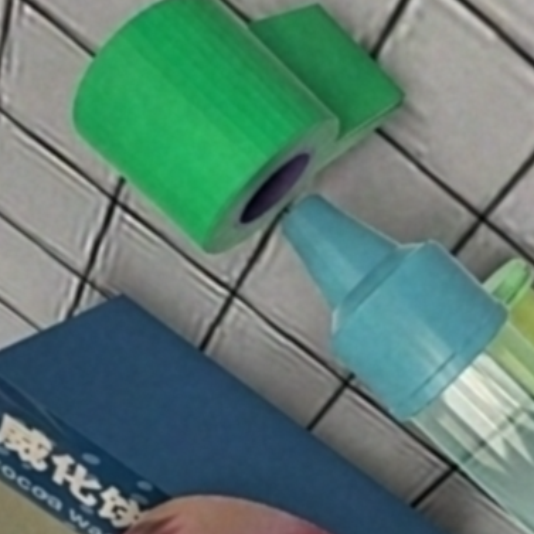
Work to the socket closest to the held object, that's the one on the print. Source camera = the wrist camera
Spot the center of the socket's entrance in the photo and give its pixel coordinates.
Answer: [275, 189]
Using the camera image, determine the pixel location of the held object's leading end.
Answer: [298, 211]
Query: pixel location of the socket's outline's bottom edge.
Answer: [241, 223]
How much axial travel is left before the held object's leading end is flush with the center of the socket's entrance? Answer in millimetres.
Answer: 5.5 mm
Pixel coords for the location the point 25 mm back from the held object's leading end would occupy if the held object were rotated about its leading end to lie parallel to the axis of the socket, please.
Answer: [382, 292]
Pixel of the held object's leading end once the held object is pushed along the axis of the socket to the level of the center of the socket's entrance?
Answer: [278, 192]
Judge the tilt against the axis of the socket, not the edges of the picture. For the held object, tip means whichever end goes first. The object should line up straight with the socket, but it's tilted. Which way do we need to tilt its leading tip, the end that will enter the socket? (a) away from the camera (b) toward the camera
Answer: b
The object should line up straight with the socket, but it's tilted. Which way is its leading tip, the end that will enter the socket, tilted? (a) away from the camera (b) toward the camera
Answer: a
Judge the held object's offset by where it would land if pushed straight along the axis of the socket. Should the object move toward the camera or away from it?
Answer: toward
